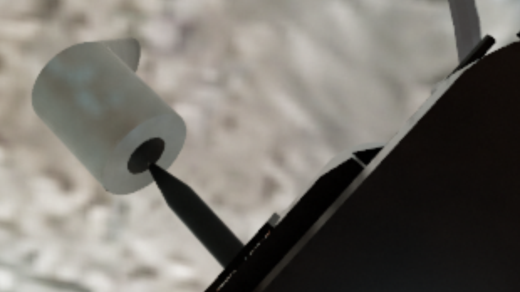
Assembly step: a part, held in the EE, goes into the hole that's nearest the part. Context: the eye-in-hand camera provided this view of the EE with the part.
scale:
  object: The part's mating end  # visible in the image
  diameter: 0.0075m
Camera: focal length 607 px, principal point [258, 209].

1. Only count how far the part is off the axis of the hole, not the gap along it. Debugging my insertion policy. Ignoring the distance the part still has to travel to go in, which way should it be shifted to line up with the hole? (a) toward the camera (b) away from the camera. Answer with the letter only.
b
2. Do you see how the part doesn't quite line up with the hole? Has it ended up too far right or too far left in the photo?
It's ended up too far left.
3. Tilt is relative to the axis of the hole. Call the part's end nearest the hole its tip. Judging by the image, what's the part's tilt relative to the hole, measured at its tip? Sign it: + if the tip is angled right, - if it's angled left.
2°
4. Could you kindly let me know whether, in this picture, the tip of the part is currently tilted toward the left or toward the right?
The tip is tilted toward the right.
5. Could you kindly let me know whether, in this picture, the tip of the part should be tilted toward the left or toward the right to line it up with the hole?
The tip should be tilted toward the left.
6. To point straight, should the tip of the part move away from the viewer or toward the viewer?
toward
